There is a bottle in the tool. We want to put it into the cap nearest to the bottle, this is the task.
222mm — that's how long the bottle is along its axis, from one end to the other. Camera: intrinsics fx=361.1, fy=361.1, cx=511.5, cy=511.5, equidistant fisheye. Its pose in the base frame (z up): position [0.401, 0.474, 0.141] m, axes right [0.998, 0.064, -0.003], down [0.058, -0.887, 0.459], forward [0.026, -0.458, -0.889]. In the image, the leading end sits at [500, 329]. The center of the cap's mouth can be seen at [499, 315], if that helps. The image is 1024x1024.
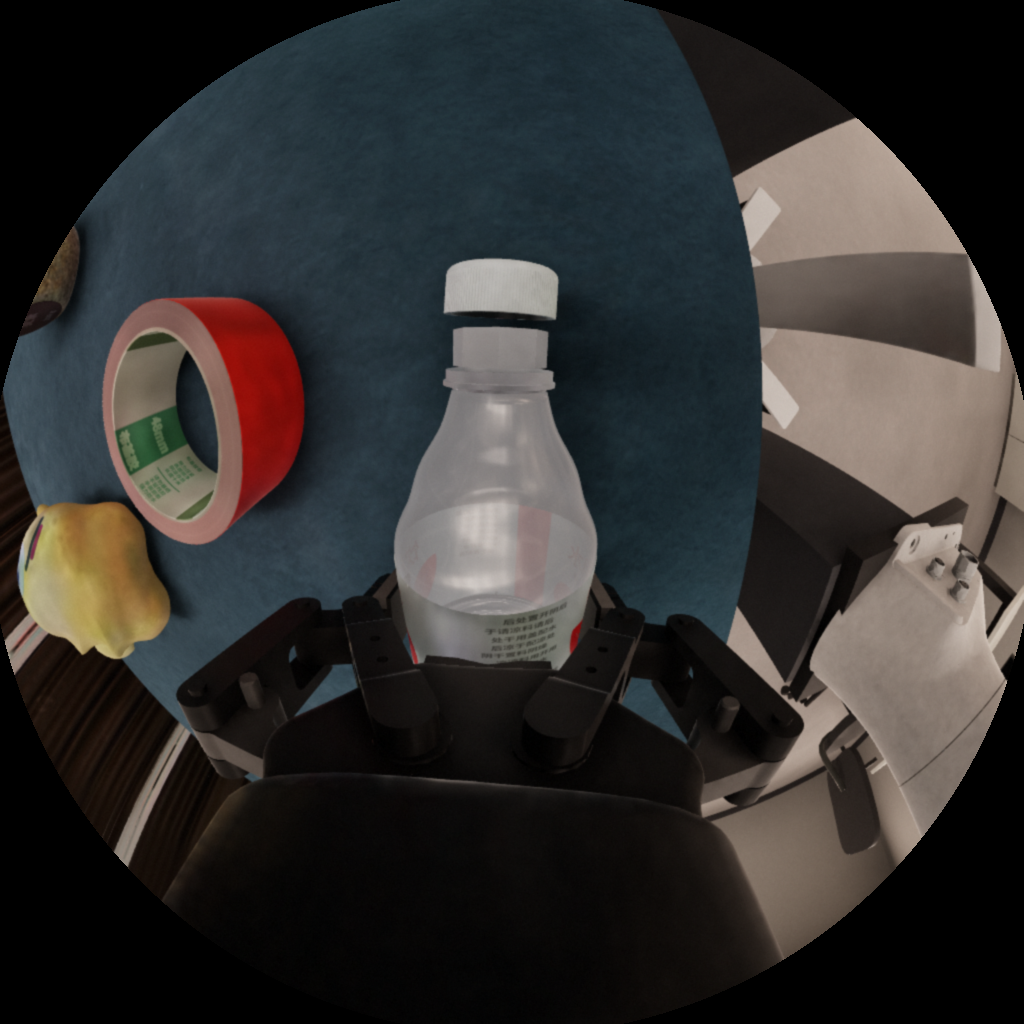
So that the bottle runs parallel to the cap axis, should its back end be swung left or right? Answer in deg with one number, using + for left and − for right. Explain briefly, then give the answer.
Leading end at [500, 329]
50 mm back along its center line: [496, 492]
If it were straight, that would be at [492, 491]
The difference has a component of 3.9 px right
At about 3.15 px/mm, that's 3.9 / 3.15 = 1.2 mm
Its back end leans asin(1.2 / 50) = 1° that way, so its leading end points left
Answer: 1
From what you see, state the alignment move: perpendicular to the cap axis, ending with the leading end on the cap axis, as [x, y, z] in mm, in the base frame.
[-0.6, 0.0, -2.5]
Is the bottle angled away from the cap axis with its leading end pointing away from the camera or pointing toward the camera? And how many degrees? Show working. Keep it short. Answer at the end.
Leading end at [500, 329]
50 mm back along its center line: [496, 492]
If it were straight, that would be at [492, 491]
The difference has a component of 1.5 px toward the camera
At about 1.31 px/mm, that's 1.5 / 1.31 = 1.1 mm
Its back end leans asin(1.1 / 50) = 1° that way, so its leading end points away from the camera
Answer: 1° away
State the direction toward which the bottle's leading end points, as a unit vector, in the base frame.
[-0.03, 1.00, -0.02]
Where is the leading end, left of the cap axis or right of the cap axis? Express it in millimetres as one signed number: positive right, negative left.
0.5
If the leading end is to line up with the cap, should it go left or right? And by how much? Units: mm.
0.5 mm left
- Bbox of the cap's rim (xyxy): [450, 311, 548, 319]
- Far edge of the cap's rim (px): [499, 318]
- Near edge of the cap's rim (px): [499, 312]
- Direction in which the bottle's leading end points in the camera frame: [0.04, -0.90, -0.44]
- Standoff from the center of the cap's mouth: 4.2 mm
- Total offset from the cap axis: 2.6 mm
